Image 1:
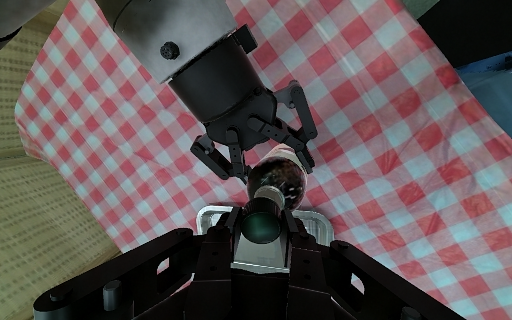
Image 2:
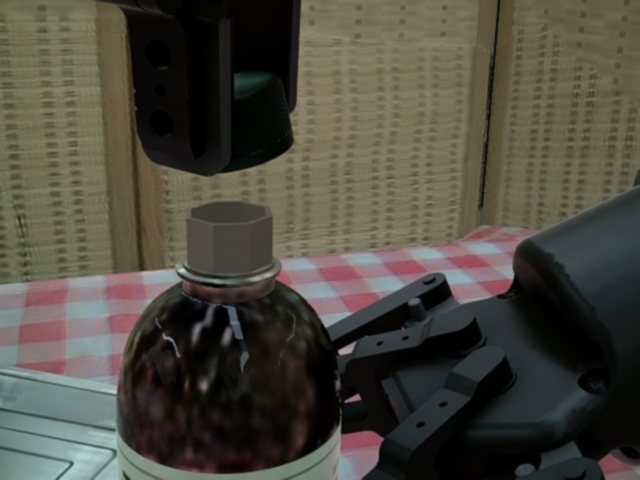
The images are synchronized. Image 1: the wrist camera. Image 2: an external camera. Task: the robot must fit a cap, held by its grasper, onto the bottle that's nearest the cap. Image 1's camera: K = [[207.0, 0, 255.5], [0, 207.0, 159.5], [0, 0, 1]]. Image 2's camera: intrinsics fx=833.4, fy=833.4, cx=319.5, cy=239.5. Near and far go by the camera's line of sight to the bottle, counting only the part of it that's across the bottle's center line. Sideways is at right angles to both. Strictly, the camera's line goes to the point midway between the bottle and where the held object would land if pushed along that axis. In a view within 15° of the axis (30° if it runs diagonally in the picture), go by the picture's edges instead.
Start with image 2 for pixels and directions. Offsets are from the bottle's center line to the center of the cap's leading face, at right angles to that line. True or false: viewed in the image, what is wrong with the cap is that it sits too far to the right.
True
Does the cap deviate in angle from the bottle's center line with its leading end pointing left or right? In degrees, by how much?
12.7 deg right
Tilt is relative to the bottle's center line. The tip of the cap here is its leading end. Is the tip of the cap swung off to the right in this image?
Yes.
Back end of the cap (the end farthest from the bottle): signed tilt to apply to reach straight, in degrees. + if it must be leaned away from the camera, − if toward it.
6.2°
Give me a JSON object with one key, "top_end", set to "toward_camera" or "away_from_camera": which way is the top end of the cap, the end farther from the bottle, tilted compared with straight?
{"top_end": "toward_camera"}
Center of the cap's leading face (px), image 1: (261, 213)
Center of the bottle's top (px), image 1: (265, 207)
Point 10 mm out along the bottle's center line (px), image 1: (262, 213)
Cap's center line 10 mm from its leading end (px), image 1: (261, 222)
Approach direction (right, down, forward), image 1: [0.25, -0.22, 0.94]
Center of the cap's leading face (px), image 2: (238, 151)
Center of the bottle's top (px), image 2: (228, 212)
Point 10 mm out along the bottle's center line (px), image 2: (227, 175)
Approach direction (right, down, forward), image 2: [-0.02, 0.95, 0.31]
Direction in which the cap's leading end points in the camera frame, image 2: [0.19, 0.89, 0.42]
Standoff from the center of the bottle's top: 16.8 mm
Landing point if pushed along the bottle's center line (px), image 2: (239, 214)
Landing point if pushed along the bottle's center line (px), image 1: (266, 204)
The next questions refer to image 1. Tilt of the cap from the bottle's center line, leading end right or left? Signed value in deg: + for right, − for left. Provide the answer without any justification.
-13.6
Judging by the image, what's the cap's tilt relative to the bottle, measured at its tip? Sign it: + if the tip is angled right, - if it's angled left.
-13.6°
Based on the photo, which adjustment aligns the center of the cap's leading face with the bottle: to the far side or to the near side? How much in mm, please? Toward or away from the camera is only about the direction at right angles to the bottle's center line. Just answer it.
3.4 mm to the far side
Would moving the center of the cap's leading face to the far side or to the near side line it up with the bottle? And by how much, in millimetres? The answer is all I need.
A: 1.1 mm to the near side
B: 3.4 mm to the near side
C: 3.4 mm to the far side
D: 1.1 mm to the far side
C
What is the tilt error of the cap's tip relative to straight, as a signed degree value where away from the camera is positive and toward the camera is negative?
-3.9°
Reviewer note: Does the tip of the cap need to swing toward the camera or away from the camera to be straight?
The tip needs to swing 3.9° away from the camera.
